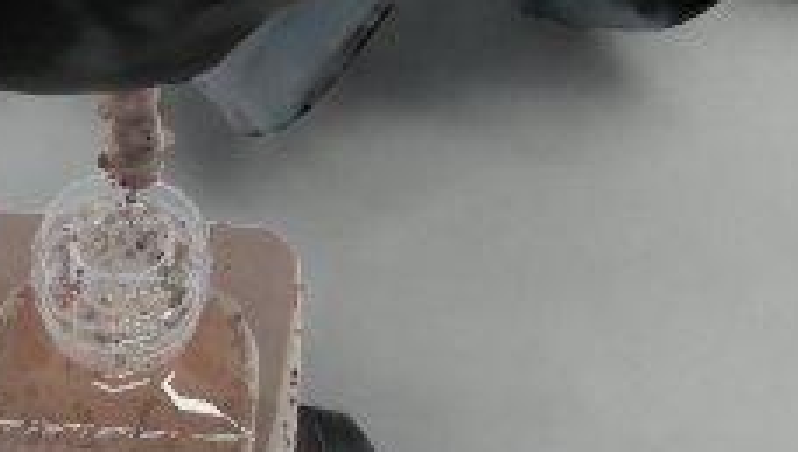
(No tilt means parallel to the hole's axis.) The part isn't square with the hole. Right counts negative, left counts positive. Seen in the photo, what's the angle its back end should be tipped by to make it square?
-4°

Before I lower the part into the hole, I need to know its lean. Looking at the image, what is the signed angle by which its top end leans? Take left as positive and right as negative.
4°

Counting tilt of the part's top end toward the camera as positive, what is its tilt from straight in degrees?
10°
